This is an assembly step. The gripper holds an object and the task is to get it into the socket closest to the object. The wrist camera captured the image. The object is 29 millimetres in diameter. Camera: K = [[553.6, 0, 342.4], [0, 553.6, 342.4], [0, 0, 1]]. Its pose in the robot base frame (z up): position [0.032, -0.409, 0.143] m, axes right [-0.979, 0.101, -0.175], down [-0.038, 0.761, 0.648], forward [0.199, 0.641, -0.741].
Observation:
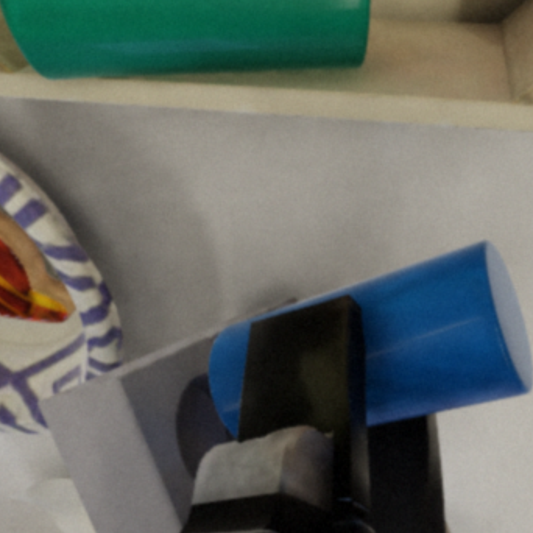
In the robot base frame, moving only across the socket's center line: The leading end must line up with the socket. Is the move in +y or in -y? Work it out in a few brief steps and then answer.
Move down in the image ≈ 9.7 mm, along [-0.28, 0.71, 0.64]
Move away from the camera ≈ 16.6 mm, along [-0.23, 0.60, -0.77]
y: 9.7 × 0.71 + 16.6 × 0.6 = 16.8 mm
=> +y
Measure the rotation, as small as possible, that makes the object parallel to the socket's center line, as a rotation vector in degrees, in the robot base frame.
[0, -1, -1]
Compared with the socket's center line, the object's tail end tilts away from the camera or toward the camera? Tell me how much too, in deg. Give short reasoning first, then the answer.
If it were straight, the object would be seen about 55° from end-on
It's seen about 54° from end-on
Its tail end leans 55 - 54 = 1° toward the camera, so its leading end points away from the camera
=> Toward, 1°
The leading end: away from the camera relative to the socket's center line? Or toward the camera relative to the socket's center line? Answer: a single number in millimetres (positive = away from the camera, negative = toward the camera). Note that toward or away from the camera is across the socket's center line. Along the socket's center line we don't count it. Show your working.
Leading end at (250,385), socket at (220,432)
Gap along the axis ≈ 24.7 mm
Pushed straight in, it lands at (170,406)
Its miss has a component of 43.3 px toward the camera
Scale that way ≈ 2.61 px/mm
Offset = 43.3 / 2.61 = 16.6 mm
=> -16.6
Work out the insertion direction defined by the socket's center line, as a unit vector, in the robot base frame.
[0.93, 0.36, 0.00]
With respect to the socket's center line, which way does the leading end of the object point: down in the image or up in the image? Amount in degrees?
0°
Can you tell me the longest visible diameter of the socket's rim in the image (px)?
125 px
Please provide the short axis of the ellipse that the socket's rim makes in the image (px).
80 px
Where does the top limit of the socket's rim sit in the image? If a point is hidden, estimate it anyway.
(207,372)
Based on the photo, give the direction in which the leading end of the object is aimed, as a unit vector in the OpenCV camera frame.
[-0.86, 0.25, 0.44]
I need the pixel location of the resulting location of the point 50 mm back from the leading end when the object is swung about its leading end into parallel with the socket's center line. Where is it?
(460,330)
